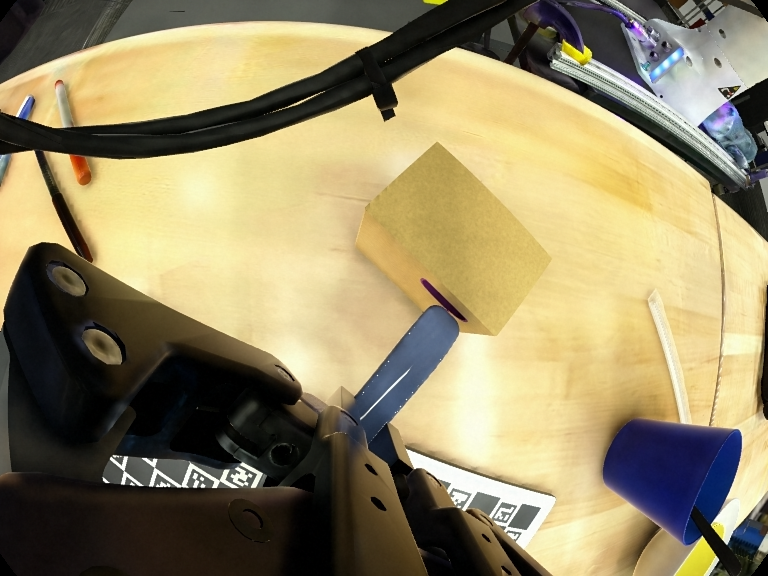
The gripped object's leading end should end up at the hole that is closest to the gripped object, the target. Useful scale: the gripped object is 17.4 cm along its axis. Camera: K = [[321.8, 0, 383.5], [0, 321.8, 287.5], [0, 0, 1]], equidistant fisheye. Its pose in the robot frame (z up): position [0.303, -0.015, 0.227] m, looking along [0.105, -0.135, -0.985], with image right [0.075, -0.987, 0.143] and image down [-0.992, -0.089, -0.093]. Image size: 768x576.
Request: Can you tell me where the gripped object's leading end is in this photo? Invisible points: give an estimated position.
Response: [449, 313]
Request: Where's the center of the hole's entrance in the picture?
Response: [442, 300]
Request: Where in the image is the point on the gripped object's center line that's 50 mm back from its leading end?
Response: [370, 410]
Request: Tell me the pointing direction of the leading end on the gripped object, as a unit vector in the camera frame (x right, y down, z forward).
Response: [0.63, -0.70, 0.33]
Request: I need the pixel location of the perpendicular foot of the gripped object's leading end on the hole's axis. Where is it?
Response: [439, 304]
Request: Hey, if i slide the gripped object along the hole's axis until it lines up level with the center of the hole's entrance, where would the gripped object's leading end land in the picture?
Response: [452, 309]
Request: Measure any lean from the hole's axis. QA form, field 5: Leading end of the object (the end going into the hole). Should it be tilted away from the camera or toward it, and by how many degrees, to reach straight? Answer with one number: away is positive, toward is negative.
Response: -9°
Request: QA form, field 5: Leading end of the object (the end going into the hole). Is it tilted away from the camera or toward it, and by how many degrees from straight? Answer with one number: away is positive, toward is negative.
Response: 9°
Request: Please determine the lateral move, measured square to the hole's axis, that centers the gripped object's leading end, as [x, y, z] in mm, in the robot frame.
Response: [3.2, 4.1, -1.7]
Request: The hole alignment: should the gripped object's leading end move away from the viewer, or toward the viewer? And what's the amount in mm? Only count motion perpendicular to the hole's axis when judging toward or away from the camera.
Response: Away, 0.5 mm
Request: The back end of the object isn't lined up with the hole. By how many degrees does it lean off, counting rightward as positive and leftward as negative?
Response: +3°
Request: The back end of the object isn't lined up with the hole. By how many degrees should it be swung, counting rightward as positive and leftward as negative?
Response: -3°
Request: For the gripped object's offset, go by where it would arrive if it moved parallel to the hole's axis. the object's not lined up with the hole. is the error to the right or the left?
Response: to the right
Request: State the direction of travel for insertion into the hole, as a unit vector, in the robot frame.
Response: [0.78, -0.62, 0.00]
